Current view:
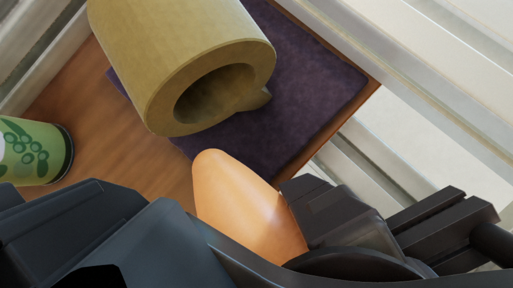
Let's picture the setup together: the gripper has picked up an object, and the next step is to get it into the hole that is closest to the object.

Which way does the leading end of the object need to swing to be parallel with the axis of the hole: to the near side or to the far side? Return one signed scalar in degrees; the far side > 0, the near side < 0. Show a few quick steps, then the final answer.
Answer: If it were straight, the object would be seen about 74° from end-on
It's seen about 75° from end-on
Its back end leans 75 - 74 = 1° to the far side, so its leading end points to the near side
=> 1

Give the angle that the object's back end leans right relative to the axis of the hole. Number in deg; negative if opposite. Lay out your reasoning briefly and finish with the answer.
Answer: Leading end at (202, 151)
30 mm back along its center line: (247, 224)
If it were straight, that would be at (246, 224)
The difference has a component of 1.2 px right
At about 2.98 px/mm, that's 1.2 / 2.98 = 0.4 mm
Its back end leans asin(0.4 / 30) = 1° that way, so its leading end points left
=> 1
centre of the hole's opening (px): (216, 96)
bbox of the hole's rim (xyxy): [173, 62, 255, 123]
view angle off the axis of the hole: 65°
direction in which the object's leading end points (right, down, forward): [-0.55, -0.82, 0.17]

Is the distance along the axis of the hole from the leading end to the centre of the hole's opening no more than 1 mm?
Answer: no
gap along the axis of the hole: 16.4 mm
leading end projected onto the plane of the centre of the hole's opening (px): (180, 115)
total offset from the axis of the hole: 15.4 mm
